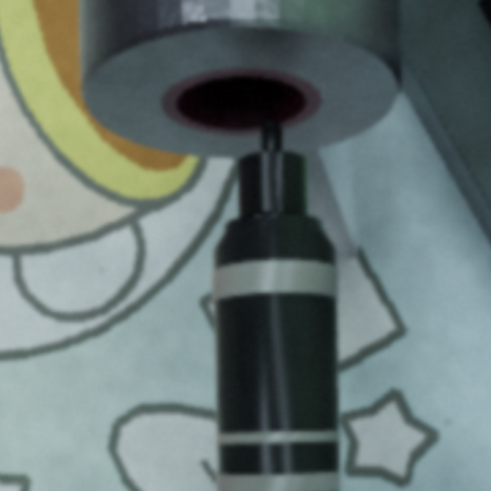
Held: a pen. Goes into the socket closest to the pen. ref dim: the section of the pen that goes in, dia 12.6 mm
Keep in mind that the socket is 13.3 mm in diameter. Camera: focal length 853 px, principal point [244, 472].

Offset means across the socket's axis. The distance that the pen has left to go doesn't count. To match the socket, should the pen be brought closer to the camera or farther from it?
Farther
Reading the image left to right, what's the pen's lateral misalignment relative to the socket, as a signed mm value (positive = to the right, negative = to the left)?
+3 mm
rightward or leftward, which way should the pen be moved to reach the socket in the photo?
leftward
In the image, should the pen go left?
Yes
